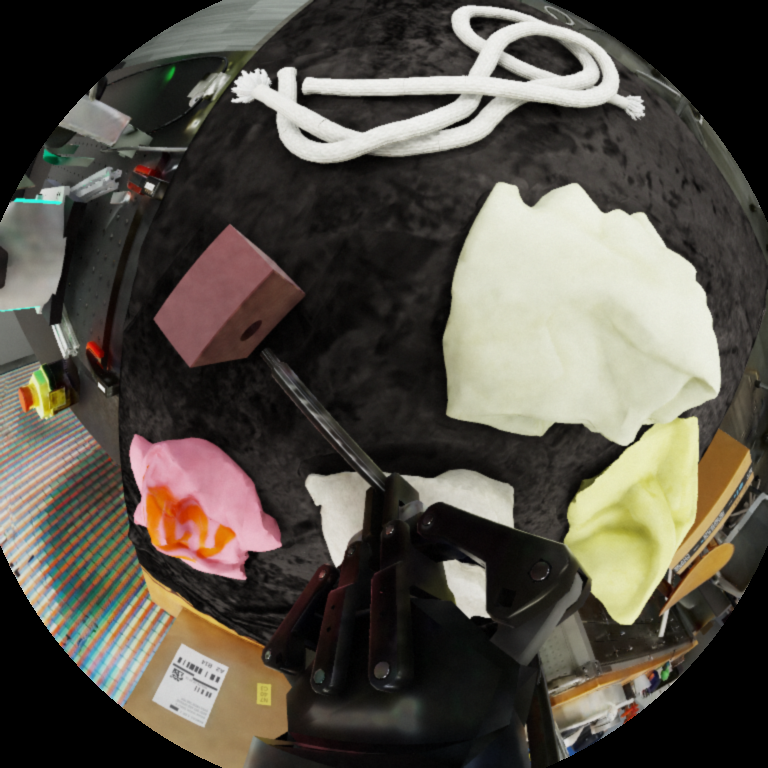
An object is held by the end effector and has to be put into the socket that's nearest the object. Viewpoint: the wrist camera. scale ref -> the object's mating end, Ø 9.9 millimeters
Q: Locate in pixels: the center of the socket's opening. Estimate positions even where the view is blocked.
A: (251, 330)
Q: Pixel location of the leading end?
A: (264, 351)
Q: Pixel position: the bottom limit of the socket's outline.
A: (240, 341)
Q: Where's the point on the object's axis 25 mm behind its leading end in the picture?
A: (293, 386)
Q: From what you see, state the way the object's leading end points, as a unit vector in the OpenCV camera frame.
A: [-0.66, -0.75, -0.03]
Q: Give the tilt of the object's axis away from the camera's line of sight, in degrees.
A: 71
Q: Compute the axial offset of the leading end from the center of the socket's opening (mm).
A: 13.1
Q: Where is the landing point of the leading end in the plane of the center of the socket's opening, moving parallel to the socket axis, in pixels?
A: (248, 334)
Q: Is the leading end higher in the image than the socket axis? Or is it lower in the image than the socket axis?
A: lower
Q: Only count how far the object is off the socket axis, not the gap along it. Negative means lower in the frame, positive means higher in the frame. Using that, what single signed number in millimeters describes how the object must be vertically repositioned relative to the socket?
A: +2.1 mm
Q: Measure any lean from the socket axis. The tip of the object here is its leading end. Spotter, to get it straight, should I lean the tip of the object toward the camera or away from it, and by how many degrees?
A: Toward the camera, 6°
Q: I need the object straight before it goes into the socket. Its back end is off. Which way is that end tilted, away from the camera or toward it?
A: Toward the camera.
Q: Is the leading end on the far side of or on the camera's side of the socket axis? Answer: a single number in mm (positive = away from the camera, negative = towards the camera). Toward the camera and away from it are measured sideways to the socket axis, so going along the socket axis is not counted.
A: 1.5
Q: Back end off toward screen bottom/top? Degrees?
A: Toward screen bottom, 4°
